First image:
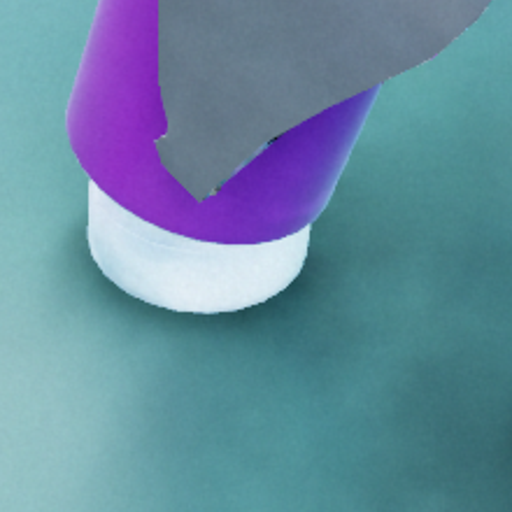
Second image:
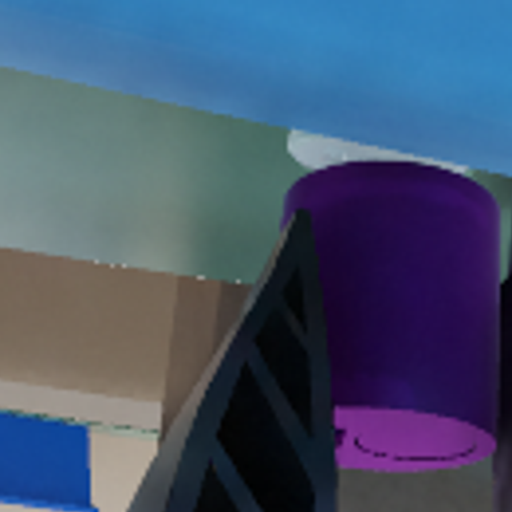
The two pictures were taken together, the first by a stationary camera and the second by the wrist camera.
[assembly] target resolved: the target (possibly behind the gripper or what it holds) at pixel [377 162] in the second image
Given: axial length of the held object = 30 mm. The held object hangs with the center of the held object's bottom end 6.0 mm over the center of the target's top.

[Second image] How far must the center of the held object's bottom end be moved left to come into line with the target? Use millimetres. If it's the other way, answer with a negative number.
2
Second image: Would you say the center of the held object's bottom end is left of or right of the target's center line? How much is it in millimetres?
Right, 2 mm
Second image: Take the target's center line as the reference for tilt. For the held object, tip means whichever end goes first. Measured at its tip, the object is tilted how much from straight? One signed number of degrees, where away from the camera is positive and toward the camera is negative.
+13.2°
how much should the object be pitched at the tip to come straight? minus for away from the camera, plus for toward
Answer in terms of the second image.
+13.2°
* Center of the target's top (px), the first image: (202, 178)
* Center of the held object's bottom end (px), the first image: (200, 144)
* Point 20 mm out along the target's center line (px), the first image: (215, 9)
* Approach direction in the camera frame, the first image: [-0.06, 0.86, 0.51]
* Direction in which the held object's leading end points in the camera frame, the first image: [-0.28, 0.78, 0.56]
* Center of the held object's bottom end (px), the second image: (392, 210)
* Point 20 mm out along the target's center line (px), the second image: (360, 318)
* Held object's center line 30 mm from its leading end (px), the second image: (379, 442)
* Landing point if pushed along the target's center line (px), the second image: (396, 164)
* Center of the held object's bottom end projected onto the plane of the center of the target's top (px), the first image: (196, 192)
